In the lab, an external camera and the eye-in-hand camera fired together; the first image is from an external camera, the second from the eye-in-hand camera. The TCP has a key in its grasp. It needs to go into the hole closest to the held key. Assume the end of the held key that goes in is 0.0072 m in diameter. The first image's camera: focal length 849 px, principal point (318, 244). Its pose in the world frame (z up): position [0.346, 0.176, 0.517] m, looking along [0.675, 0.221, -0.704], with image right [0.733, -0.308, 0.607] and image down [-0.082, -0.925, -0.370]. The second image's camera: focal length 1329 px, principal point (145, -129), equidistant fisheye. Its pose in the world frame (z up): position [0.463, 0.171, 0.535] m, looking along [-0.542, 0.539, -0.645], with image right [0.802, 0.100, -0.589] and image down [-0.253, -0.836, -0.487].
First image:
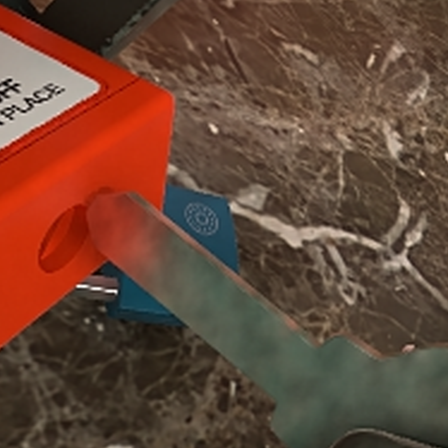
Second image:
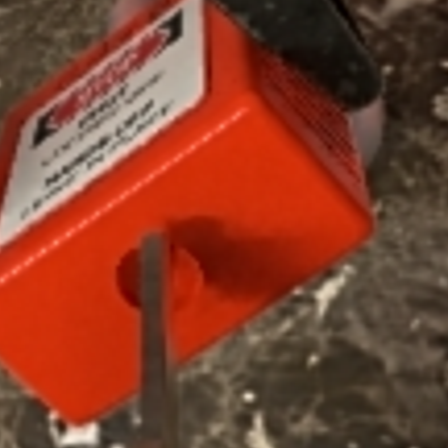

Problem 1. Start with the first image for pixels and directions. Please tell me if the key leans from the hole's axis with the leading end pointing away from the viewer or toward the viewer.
toward
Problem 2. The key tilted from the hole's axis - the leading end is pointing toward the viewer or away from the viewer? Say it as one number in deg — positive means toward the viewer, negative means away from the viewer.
3
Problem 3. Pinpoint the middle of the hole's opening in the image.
(65, 238)
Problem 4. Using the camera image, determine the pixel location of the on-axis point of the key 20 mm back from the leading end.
(234, 318)
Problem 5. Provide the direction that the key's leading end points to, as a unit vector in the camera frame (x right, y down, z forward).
[-0.77, -0.61, 0.19]
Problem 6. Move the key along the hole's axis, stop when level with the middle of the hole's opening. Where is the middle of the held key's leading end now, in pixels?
(85, 197)
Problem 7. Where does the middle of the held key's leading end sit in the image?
(95, 202)
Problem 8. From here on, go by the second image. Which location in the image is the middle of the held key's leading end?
(157, 241)
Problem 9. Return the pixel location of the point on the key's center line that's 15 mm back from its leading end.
(158, 355)
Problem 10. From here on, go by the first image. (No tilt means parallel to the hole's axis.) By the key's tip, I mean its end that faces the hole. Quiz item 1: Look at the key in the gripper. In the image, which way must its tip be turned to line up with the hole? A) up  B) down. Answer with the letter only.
B
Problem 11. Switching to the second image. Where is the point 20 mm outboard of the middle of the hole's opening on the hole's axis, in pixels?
(154, 406)
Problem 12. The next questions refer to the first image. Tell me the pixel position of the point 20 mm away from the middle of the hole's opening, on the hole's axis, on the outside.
(218, 327)
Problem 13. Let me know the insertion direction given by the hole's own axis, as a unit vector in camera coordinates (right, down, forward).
[-0.86, -0.46, 0.23]
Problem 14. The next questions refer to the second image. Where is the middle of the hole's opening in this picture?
(158, 279)
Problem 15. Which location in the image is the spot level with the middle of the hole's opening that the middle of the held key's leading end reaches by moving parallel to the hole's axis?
(157, 234)
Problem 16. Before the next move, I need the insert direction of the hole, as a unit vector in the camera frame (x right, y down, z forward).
[0.03, -0.26, 0.97]
